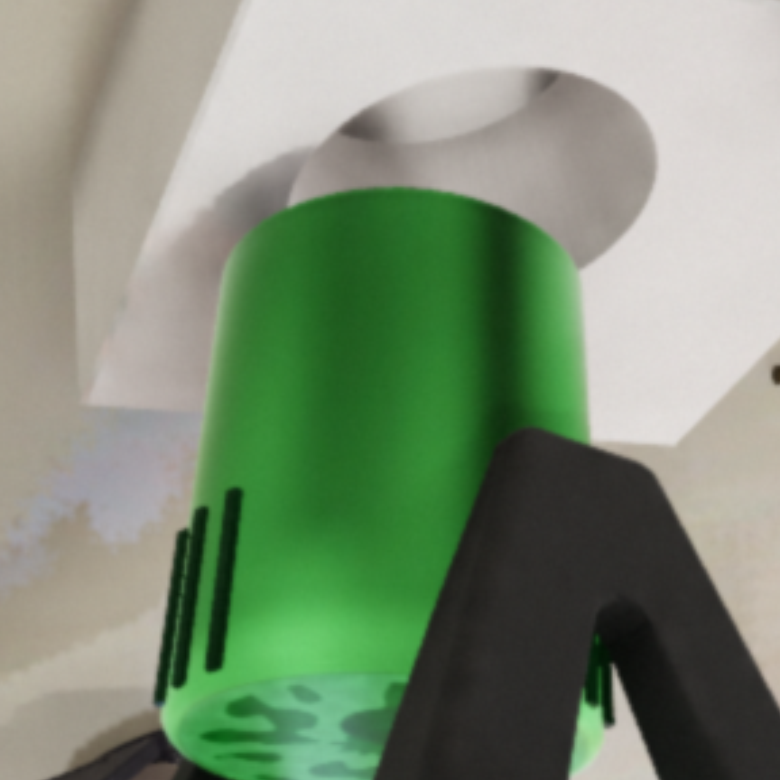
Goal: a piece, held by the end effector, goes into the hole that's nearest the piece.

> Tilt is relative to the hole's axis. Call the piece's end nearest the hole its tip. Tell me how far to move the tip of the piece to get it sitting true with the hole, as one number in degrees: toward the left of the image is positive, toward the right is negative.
11.6°
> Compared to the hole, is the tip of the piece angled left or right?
Right.
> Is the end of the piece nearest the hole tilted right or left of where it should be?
right
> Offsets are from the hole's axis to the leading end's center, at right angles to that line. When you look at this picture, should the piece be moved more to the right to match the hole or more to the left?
right
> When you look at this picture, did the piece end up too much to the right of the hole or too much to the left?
left
